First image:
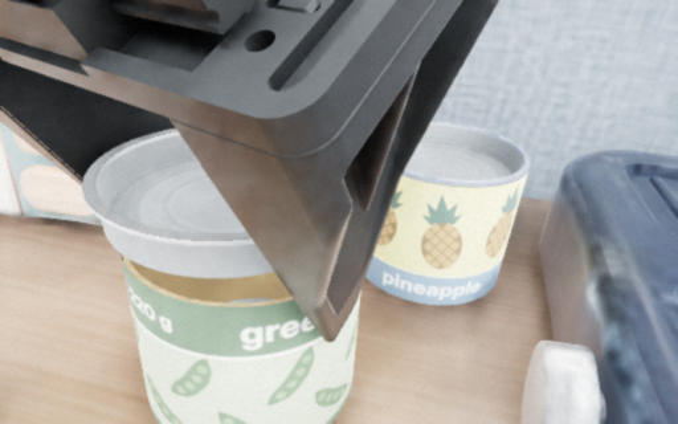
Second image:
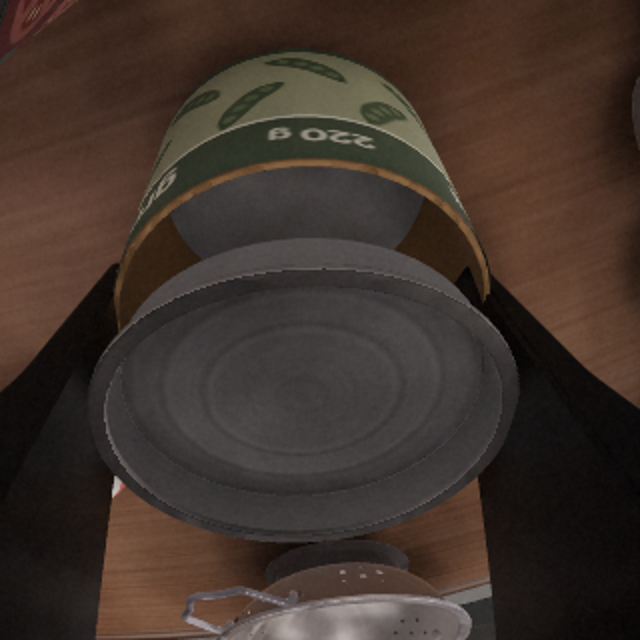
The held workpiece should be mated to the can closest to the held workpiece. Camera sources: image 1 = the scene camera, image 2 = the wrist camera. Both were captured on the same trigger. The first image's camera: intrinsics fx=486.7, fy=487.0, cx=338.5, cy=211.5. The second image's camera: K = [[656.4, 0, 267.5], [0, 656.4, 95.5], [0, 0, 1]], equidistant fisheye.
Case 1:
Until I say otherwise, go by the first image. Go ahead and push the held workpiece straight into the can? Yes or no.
No. Shift the held workpiece 4 mm to the right and 3 mm away from the viewer. Then guide it straight in.
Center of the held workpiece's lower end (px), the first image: (231, 208)
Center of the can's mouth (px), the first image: (248, 229)
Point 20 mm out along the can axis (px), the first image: (246, 159)
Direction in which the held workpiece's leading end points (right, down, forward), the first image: [-0.06, 0.87, 0.49]
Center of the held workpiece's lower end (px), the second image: (303, 387)
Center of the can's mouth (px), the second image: (304, 328)
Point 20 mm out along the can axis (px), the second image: (311, 421)
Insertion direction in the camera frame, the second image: [0.00, -0.37, 0.93]
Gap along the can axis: 8 mm
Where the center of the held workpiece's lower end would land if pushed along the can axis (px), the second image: (300, 351)
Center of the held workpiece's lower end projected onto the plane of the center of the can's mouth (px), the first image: (233, 236)
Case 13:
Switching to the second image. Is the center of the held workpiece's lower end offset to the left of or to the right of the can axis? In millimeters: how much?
1 mm left
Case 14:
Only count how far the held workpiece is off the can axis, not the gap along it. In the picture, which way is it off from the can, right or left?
left
